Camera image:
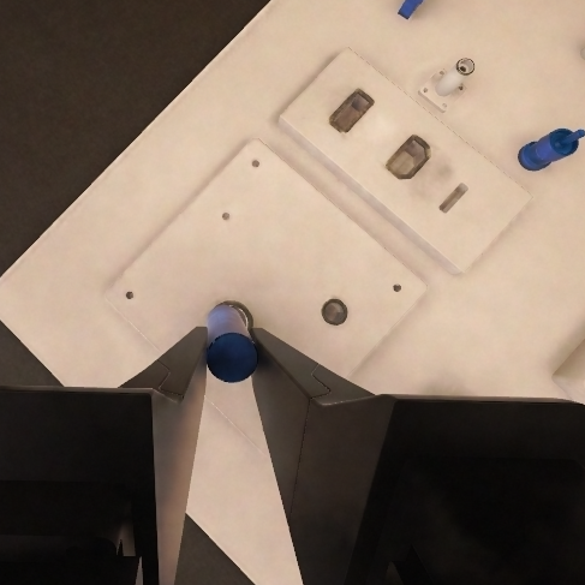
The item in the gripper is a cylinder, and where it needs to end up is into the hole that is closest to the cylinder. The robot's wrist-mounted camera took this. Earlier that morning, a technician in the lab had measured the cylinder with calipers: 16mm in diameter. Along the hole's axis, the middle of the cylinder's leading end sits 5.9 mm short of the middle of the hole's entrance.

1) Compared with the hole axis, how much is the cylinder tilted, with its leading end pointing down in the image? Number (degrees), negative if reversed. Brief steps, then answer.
Leading end at (223, 321)
30 mm back along its center line: (228, 340)
If it were straight, that would be at (224, 323)
The difference has a component of 17.1 px down in the image
At about 2.77 px/mm, that's 17.1 / 2.77 = 6.2 mm
Its back end leans asin(6.2 / 30) = 12° that way, so its leading end points up in the image
So: -12
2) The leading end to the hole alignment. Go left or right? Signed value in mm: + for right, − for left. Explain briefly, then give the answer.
Leading end at (223, 321), hole at (229, 323)
Gap along the axis ≈ 5.9 mm
Pushed straight in, it lands at (223, 321)
Its miss has a component of 6.3 px left
Scale that way ≈ 2.1 px/mm
Offset = 6.3 / 2.1 = 3.0 mm
So: 3.0
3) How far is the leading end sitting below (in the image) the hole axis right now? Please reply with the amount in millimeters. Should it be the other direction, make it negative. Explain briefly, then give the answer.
Leading end at (223, 321), hole at (229, 323)
Gap along the axis ≈ 5.9 mm
Pushed straight in, it lands at (223, 321)
Its miss has a component of 1.9 px up in the image
Scale that way ≈ 2.11 px/mm
Offset = 1.9 / 2.11 = 0.9 mm
So: -0.9
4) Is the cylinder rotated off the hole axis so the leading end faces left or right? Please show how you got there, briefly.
Leading end at (223, 321)
30 mm back along its center line: (228, 340)
If it were straight, that would be at (224, 323)
The difference has a component of 3.6 px right
At about 2.76 px/mm, that's 3.6 / 2.76 = 1.3 mm
Its back end leans asin(1.3 / 30) = 2° that way, so its leading end points left
So: left
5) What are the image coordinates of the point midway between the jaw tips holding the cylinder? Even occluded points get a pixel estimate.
(225, 340)
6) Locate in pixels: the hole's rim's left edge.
(211, 323)
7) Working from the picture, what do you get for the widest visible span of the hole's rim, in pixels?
36 px
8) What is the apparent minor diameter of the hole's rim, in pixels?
36 px
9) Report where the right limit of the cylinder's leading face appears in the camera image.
(241, 321)
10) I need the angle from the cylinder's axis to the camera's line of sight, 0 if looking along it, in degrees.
13 degrees
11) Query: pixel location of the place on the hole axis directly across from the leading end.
(230, 323)
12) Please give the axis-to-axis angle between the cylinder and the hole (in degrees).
12 degrees
